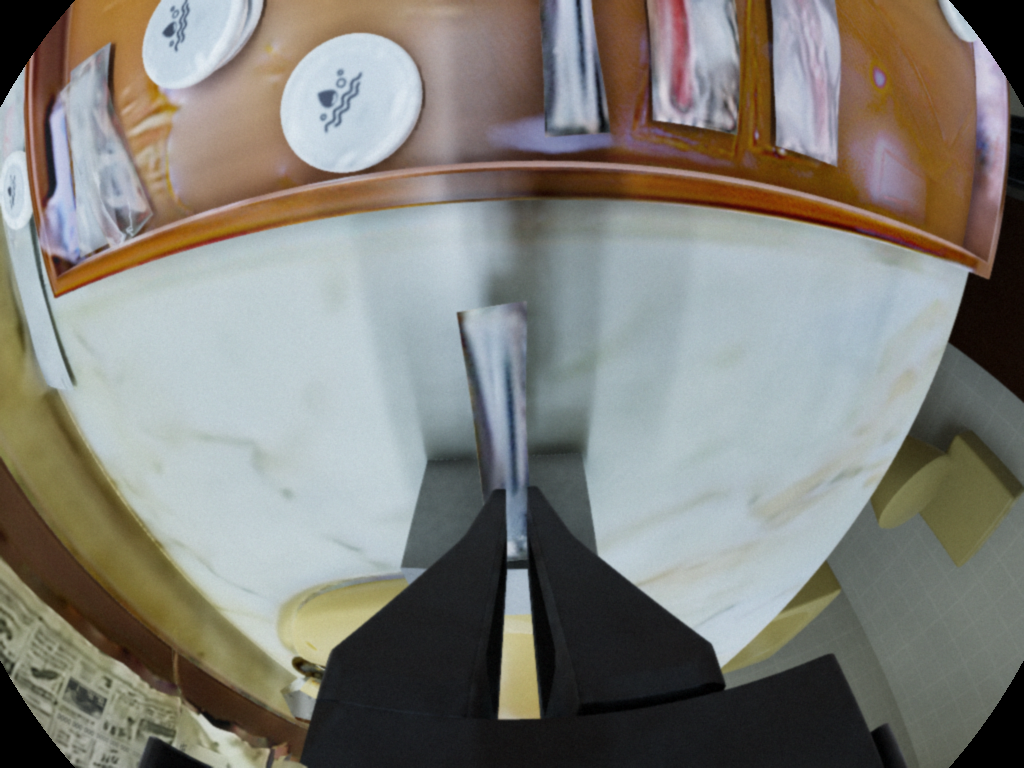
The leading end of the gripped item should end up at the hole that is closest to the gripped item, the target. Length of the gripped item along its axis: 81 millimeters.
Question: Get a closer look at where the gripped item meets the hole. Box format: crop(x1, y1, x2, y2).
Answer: crop(410, 420, 620, 630)
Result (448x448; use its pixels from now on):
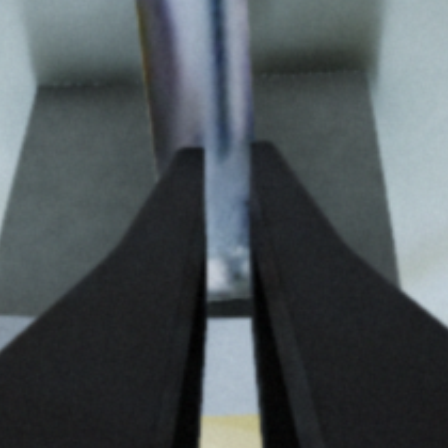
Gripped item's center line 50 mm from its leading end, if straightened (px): (183, 58)
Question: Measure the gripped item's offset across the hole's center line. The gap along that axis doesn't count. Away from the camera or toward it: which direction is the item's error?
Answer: Toward the camera.
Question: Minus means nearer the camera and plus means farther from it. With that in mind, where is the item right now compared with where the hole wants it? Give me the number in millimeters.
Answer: -5 mm
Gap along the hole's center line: 3 mm
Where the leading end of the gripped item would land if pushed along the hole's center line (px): (221, 312)
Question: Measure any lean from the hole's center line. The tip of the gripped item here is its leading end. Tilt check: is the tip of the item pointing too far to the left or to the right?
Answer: left
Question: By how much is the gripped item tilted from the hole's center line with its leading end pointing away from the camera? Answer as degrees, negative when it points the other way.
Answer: -12
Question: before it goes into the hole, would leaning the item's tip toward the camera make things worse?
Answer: yes
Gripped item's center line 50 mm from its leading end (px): (193, 6)
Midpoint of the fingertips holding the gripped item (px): (227, 174)
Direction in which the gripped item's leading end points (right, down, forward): [0.06, 0.94, 0.33]
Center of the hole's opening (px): (220, 288)
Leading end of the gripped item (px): (219, 302)
